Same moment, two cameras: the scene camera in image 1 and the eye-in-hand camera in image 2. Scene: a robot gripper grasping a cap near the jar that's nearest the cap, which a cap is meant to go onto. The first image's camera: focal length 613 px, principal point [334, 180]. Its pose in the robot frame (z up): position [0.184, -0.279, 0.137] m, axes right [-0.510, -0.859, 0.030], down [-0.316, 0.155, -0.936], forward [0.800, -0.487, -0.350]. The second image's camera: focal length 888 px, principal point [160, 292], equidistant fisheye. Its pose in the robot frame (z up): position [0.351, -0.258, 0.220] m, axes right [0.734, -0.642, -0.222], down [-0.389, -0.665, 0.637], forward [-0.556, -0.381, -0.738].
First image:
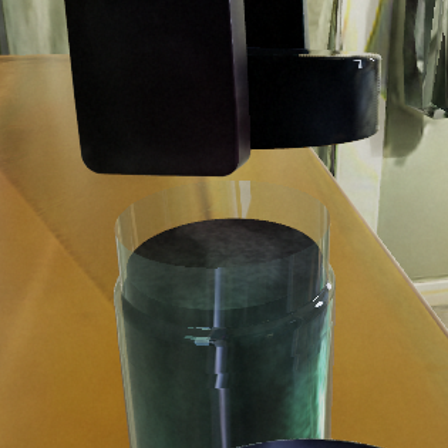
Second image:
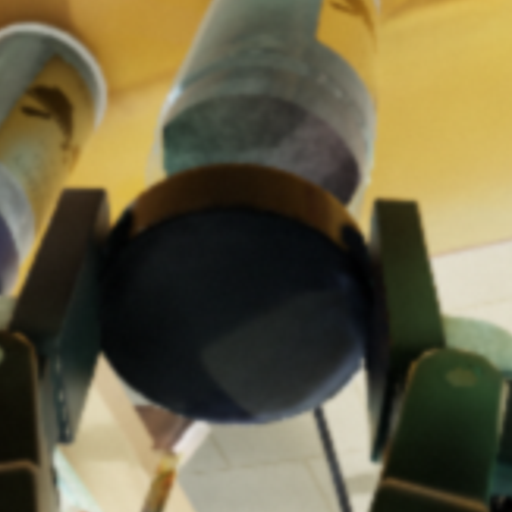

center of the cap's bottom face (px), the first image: [251, 126]
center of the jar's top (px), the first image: [226, 257]
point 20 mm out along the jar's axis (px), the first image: [223, 157]
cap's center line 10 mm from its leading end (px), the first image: [251, 68]
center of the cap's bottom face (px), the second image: [236, 278]
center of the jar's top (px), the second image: [259, 167]
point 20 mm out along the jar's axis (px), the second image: [243, 230]
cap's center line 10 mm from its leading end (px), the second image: [234, 317]
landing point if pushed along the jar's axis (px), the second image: [258, 190]
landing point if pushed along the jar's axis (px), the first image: [253, 259]

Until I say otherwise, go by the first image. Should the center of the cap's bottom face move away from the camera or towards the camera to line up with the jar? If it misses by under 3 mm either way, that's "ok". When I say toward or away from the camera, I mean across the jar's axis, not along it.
ok

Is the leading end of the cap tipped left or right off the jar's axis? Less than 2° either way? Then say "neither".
neither

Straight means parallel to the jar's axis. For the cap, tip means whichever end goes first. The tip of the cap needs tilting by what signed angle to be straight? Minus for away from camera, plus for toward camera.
-7.0°

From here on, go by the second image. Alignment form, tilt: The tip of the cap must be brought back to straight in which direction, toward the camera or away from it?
The tip must be brought back 2.5° toward the camera.

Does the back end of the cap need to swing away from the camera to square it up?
Yes
